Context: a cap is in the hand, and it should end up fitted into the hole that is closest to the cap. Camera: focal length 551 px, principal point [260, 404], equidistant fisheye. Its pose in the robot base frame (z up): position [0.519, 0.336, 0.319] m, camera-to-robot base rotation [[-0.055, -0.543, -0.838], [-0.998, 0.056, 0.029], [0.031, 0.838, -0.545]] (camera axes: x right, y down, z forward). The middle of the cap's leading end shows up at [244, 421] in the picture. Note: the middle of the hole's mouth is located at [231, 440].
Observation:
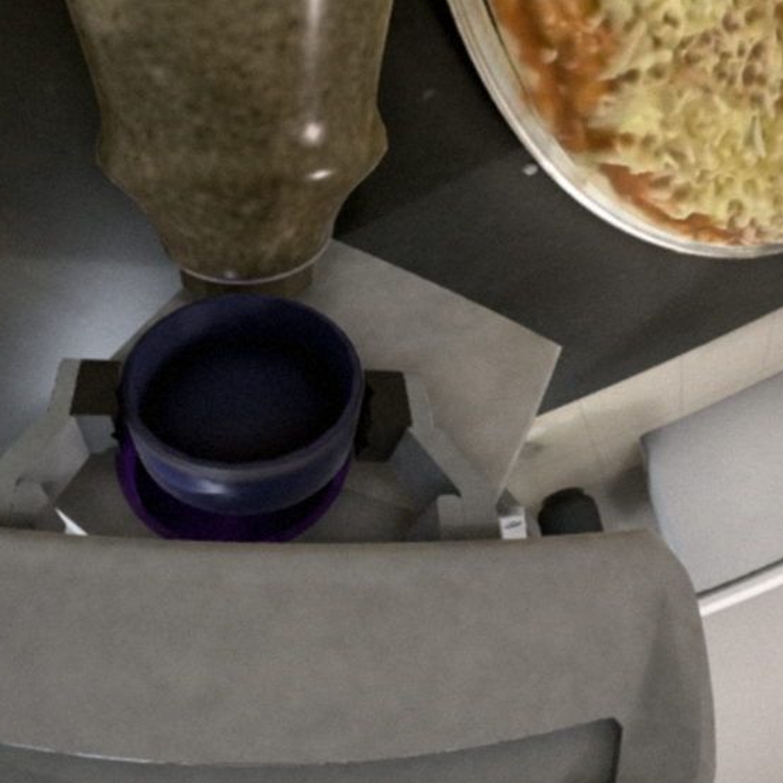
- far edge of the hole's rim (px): [218, 355]
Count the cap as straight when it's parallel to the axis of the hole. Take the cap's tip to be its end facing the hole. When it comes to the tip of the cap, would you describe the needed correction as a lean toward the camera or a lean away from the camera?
Away
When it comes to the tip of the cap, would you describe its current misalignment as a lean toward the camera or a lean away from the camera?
Toward
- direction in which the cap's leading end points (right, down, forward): [0.02, 0.63, 0.77]
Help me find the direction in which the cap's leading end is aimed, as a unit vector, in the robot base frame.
[-0.99, 0.04, 0.11]
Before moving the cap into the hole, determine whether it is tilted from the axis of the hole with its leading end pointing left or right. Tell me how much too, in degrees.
2 degrees left
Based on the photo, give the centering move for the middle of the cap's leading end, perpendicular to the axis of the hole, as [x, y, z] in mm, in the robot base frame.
[0.0, 4.4, -0.9]
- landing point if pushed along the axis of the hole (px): [247, 442]
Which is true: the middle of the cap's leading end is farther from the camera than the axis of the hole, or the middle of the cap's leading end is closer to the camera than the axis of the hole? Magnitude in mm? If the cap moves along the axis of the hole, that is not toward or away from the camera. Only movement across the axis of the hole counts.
1 mm closer
